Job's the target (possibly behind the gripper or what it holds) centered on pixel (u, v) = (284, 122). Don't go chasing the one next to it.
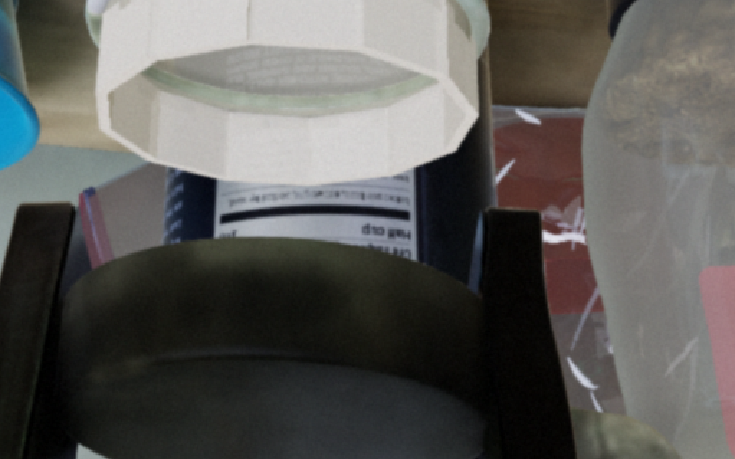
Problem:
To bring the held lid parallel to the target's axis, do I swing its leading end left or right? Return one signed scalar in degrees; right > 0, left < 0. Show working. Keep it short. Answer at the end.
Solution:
Leading end at (276, 325)
10 mm back along its center line: (273, 406)
If it were straight, that would be at (273, 410)
The difference has a component of 0.1 px right
At about 8.63 px/mm, that's 0.1 / 8.63 = 0.0 mm
Its tail end leans asin(0.0 / 10) = 0° that way
So: 0

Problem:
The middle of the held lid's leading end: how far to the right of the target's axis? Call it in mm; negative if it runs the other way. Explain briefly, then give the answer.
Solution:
Leading end at (276, 325), target at (284, 122)
Gap along the axis ≈ 21.5 mm
Pushed straight on, it lands at (280, 156)
Its miss has a component of 2.3 px left
Scale that way ≈ 8.21 px/mm
Offset = 2.3 / 8.21 = 0.3 mm
So: -0.3

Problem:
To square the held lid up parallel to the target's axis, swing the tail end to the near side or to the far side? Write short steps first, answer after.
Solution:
If it were straight, the held lid would be seen about 77° from end-on
It's seen about 68° from end-on
Its tail end leans 77 - 68 = 9° to the near side, so its leading end points to the far side
So: Far side

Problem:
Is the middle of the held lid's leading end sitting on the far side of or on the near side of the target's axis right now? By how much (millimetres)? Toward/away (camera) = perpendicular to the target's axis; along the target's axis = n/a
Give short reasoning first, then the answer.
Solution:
Leading end at (276, 325), target at (284, 122)
Gap along the axis ≈ 21.5 mm
Pushed straight on, it lands at (280, 156)
Its miss has a component of 34.3 px to the far side
Scale that way ≈ 2.99 px/mm
Offset = 34.3 / 2.99 = 11.5 mm
So: 11.5 mm to the far side

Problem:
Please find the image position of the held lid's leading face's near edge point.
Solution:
(278, 231)

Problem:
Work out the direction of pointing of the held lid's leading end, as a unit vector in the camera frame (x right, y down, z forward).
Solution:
[0.03, -0.86, 0.52]

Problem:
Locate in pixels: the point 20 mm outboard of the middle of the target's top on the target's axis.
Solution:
(279, 288)

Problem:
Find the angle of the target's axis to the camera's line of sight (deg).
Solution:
68

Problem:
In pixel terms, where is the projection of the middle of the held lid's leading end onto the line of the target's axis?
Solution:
(279, 302)
